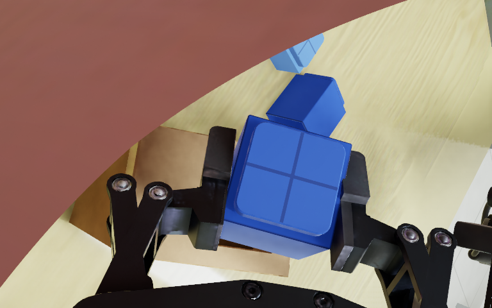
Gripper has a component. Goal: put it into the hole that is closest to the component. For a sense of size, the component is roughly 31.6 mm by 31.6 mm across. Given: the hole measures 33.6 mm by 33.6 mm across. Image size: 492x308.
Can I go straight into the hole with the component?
No. Tilt the component's tail end 9° toward the bottom of the picture and 9° further from the camera, pivoting on its leading end. Roll it 8° anticlockwise, as seen from its tail end. Then slide it straight in.
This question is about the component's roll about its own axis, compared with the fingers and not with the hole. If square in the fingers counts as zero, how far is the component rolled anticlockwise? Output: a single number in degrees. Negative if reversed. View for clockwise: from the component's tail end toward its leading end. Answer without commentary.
-6
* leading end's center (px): (266, 203)
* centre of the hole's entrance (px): (239, 206)
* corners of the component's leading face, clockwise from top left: (234, 149), (319, 173), (300, 260), (210, 235)
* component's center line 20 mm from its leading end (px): (276, 192)
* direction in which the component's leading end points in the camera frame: [-0.12, 0.26, 0.96]
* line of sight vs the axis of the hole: 16°
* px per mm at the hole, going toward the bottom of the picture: 2.5
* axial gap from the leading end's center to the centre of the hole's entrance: 33.6 mm
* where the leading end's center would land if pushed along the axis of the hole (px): (239, 205)
